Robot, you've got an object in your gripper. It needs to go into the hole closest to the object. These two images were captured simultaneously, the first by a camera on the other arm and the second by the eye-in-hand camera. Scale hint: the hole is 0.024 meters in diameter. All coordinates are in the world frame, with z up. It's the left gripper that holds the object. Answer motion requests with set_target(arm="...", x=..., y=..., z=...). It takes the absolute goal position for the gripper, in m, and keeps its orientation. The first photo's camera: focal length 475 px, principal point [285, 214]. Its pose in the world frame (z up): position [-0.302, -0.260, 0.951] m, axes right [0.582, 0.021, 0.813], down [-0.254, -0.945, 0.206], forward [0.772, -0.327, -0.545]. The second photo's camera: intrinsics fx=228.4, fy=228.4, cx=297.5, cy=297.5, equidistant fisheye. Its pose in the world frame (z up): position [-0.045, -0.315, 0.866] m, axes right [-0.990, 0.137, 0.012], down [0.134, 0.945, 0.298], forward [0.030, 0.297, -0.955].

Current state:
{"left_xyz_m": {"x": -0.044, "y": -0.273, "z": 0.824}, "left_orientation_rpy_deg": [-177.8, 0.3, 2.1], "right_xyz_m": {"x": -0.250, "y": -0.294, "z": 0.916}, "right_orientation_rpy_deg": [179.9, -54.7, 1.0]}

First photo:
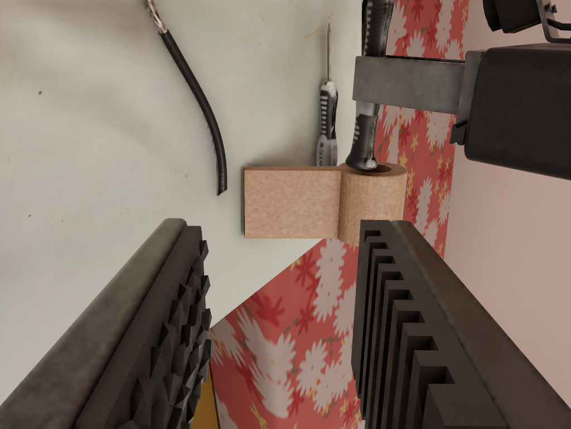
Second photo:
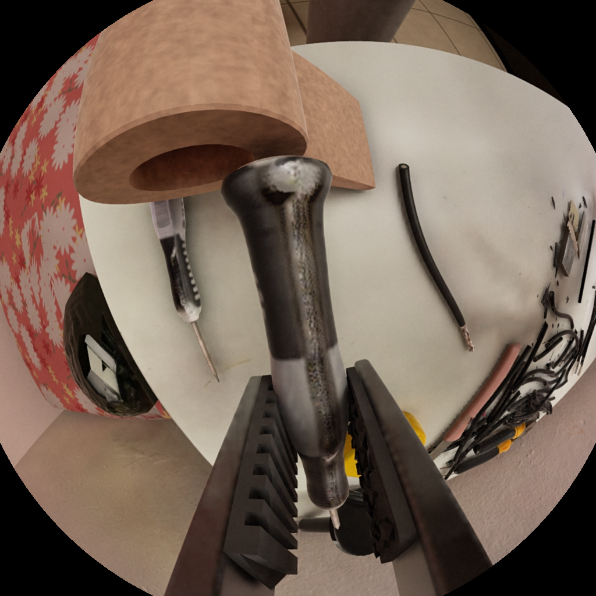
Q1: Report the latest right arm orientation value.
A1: [179.9, -54.7, 1.0]
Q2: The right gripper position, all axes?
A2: {"x": -0.250, "y": -0.294, "z": 0.916}
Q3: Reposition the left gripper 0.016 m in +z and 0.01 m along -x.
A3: set_target(arm="left", x=-0.054, y=-0.273, z=0.840)
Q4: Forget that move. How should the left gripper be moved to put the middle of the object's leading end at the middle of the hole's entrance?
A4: set_target(arm="left", x=-0.029, y=-0.277, z=0.825)
